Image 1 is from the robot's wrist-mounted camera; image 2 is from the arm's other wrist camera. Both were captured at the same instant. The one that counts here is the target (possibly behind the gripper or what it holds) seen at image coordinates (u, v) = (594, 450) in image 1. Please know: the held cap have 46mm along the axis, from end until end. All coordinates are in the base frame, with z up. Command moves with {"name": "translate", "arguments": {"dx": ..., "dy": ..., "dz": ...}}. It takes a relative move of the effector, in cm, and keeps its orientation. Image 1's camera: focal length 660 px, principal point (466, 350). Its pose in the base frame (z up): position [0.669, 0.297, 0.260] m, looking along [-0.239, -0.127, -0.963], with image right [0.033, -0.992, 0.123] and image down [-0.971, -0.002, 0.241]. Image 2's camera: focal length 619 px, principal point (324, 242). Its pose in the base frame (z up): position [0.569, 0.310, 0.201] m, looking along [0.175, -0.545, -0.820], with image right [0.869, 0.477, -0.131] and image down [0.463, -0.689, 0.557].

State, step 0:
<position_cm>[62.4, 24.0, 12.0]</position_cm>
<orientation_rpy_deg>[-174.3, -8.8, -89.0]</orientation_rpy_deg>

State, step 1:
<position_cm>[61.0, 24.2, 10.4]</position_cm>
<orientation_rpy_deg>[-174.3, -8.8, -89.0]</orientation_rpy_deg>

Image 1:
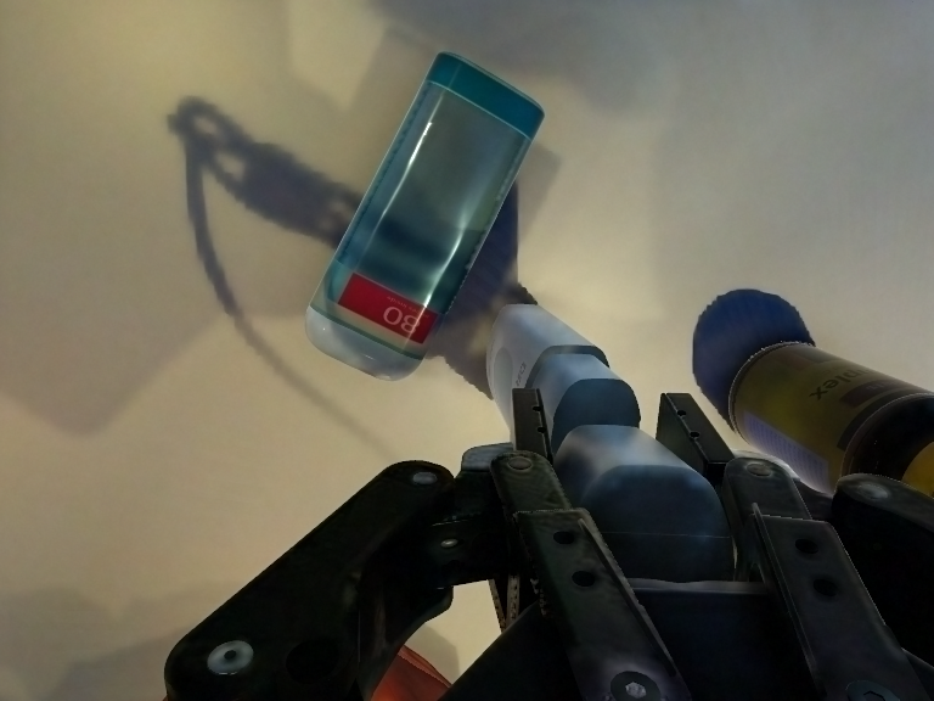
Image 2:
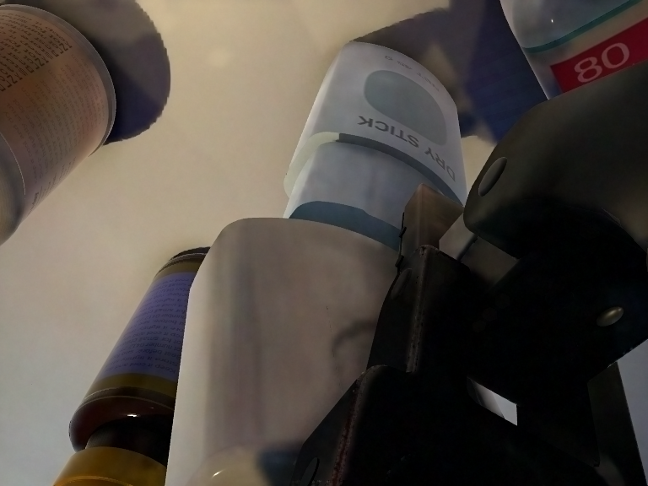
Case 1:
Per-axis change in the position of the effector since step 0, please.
[-1.4, 0.2, -1.6]
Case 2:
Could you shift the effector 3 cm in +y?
{"name": "translate", "arguments": {"dx": 0.0, "dy": 3.0, "dz": 0.0}}
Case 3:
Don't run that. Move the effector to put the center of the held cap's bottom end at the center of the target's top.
{"name": "translate", "arguments": {"dx": 0.9, "dy": -0.3, "dz": -2.0}}
